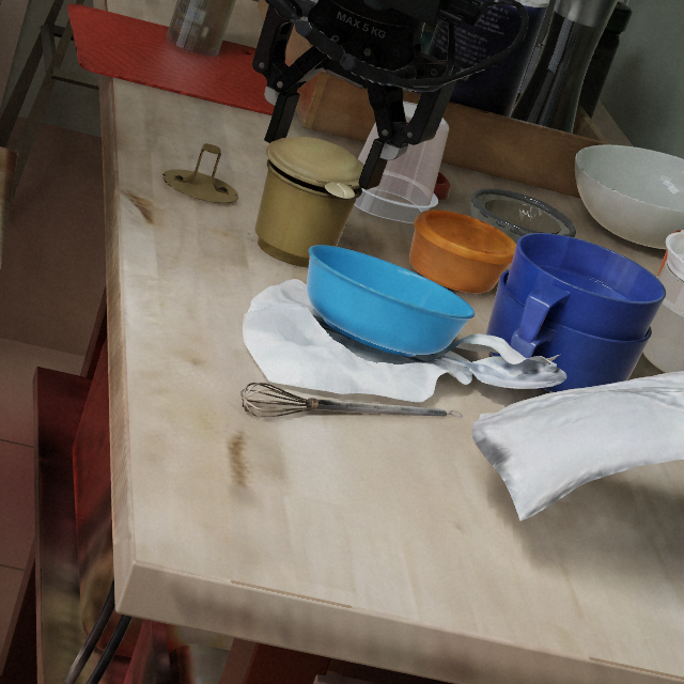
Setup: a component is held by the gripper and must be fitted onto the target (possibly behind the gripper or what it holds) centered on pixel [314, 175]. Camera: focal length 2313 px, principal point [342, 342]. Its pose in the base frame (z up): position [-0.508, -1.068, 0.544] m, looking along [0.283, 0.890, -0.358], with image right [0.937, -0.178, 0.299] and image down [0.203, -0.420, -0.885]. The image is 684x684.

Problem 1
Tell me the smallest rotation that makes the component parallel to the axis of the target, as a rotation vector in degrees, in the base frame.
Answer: [-5, 2, 0]
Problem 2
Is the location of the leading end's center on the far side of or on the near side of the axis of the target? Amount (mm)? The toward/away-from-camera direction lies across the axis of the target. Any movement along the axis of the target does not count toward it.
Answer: Hard to tell from this view: somewhere between 1.0 mm to the near side and 10.0 mm to the far side. A closer look or another angle would help.
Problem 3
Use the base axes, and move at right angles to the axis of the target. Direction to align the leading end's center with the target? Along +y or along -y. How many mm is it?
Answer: 6.4 mm -y
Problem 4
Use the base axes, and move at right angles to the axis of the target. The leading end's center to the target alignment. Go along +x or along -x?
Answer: -x
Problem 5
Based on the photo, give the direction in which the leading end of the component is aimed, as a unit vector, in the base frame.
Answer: [0.04, 0.08, -1.00]
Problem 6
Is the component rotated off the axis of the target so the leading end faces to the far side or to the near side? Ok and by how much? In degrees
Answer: 5° to the far side
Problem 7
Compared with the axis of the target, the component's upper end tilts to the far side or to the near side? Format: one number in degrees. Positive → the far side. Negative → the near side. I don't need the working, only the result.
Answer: -5
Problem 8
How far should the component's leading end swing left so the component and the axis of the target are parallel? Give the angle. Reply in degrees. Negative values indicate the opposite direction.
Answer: 1
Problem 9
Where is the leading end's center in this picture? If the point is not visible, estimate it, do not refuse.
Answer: [317, 165]
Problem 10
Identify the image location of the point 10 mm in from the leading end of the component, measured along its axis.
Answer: [321, 152]
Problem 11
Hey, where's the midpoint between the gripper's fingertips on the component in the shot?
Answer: [317, 174]
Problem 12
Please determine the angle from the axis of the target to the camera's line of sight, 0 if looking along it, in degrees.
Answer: 73
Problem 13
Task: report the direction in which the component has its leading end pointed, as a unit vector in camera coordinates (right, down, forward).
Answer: [-0.28, 0.86, 0.44]
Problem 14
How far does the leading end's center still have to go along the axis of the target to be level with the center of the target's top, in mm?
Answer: 5.7 mm
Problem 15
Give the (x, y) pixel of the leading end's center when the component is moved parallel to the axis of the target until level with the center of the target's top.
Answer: [315, 172]
